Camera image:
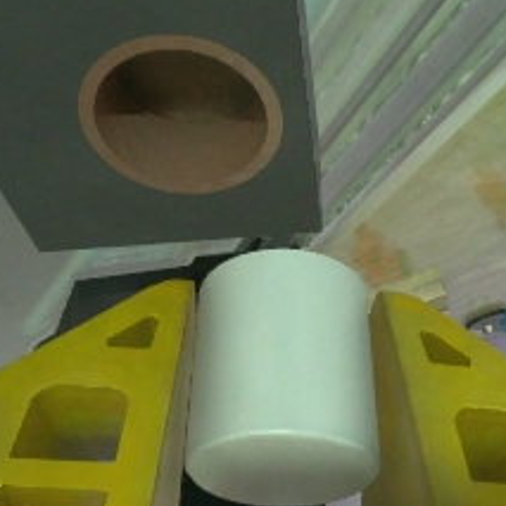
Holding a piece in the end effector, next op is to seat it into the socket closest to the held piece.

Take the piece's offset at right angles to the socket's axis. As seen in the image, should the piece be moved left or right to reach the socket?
Left
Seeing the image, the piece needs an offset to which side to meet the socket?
The left
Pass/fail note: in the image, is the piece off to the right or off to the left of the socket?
Off to the right
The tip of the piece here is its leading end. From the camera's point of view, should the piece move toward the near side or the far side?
Toward the near side.
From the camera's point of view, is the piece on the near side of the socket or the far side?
The far side.
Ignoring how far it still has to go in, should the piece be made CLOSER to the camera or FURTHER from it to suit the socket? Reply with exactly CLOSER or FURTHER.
CLOSER
